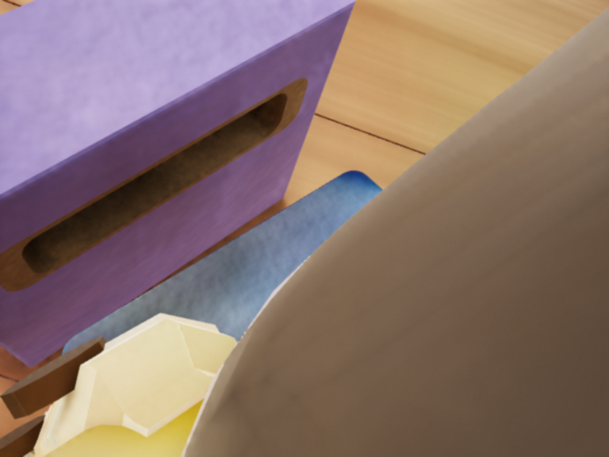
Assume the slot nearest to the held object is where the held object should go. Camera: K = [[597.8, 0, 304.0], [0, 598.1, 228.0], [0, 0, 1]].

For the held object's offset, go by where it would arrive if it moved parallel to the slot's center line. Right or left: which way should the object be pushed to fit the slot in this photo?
It should be pushed to the right.
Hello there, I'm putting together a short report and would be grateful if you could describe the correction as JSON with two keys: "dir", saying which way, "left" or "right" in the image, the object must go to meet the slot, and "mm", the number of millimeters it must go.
{"dir": "right", "mm": 1.8}
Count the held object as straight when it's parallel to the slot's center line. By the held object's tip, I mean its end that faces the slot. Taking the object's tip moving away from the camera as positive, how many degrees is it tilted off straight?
15°
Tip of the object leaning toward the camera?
No
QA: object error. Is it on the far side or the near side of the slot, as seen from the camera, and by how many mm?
Near side, 25.6 mm
